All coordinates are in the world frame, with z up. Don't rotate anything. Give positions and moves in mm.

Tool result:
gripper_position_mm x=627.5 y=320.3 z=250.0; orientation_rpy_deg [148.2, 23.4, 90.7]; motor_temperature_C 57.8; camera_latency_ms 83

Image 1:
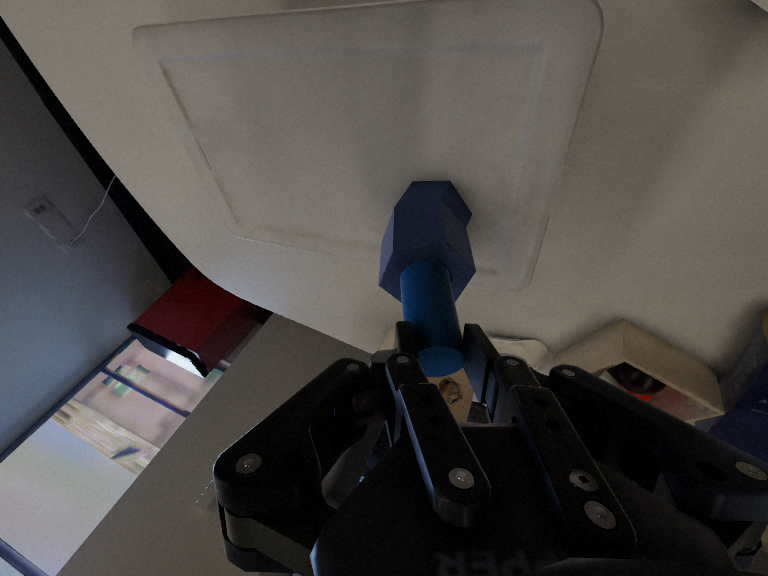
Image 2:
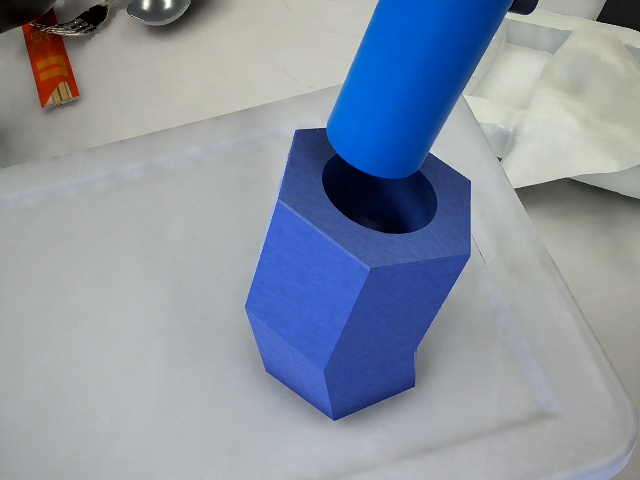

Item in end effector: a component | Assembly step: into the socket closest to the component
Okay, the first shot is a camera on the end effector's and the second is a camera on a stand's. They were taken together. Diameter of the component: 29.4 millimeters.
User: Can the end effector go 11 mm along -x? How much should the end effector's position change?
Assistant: x=-11.0 y=0.0 z=0.0
